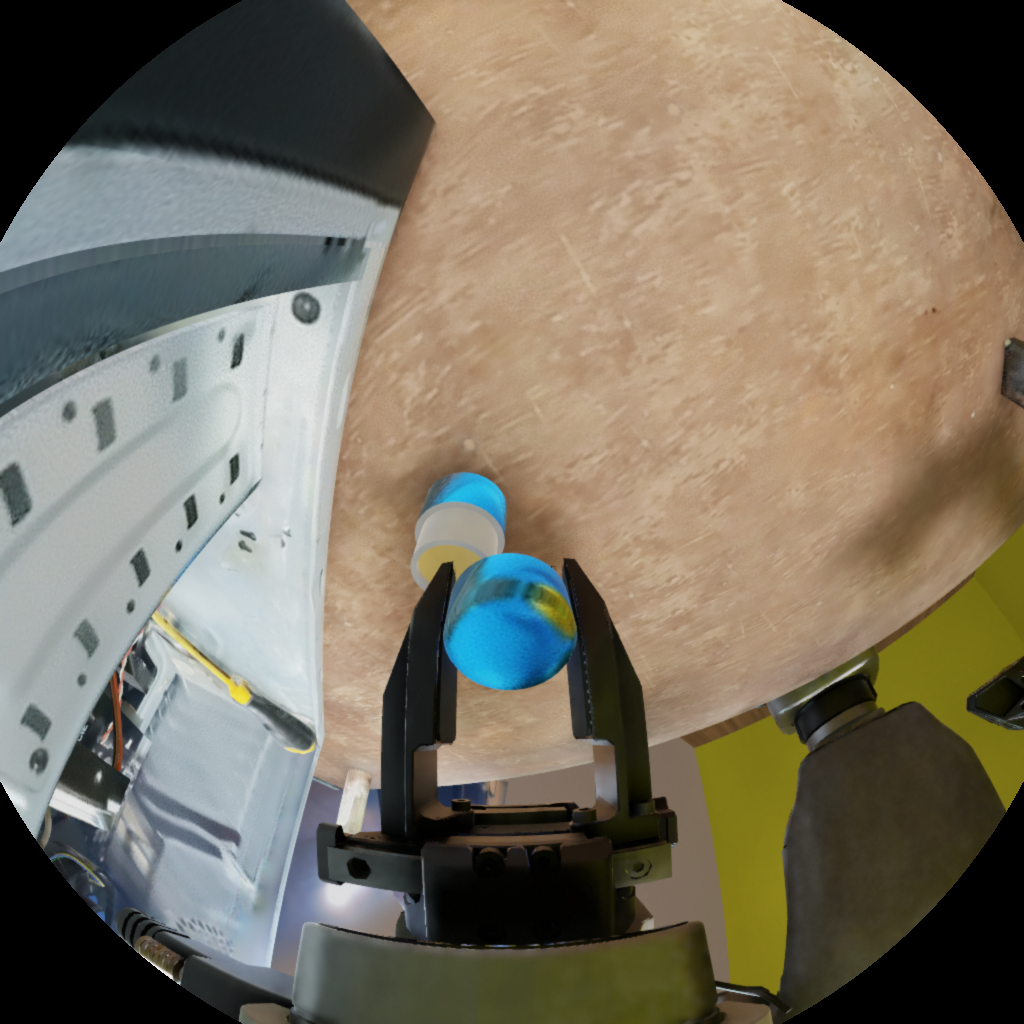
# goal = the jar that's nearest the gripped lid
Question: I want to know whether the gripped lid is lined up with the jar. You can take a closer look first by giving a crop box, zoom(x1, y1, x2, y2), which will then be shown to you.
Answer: zoom(320, 460, 670, 810)
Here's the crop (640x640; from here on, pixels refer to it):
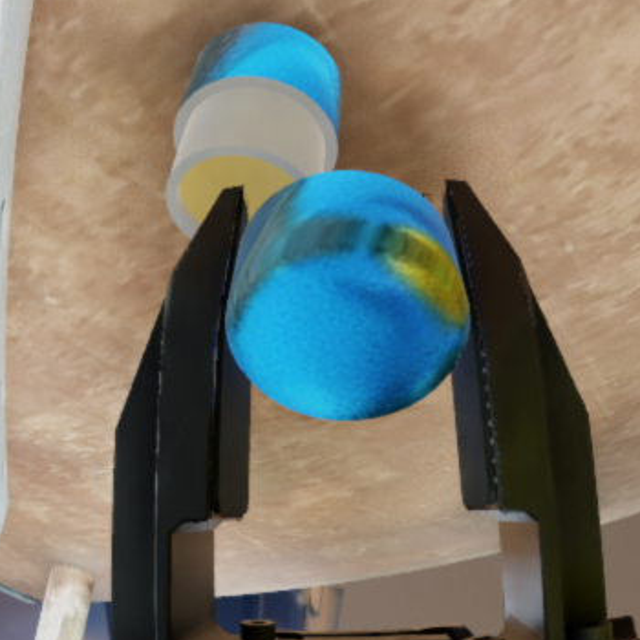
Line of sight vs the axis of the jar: 44°
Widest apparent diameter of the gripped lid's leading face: 215 px
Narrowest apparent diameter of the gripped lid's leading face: 179 px
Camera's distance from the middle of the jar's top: 12.7 cm
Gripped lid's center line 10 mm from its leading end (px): (347, 302)

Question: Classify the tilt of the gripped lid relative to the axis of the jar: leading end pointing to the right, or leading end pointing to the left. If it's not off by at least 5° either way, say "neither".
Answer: neither
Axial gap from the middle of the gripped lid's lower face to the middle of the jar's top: 14.3 mm
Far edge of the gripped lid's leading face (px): (332, 347)
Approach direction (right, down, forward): [0.03, -0.56, 0.82]
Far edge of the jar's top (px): (238, 259)
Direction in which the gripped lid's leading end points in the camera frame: [-0.02, -0.33, 0.94]

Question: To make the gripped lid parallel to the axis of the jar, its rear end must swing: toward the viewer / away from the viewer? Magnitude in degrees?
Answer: 15° away

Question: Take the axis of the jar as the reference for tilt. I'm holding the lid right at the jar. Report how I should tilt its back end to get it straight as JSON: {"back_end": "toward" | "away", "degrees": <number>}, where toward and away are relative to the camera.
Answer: {"back_end": "away", "degrees": 15}

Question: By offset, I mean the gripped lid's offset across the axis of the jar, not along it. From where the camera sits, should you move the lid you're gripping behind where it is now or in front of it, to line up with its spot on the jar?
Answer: Behind

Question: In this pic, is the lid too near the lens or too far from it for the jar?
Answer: Too near
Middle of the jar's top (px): (241, 206)
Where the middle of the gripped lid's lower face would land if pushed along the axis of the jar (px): (349, 201)
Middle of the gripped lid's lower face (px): (346, 264)
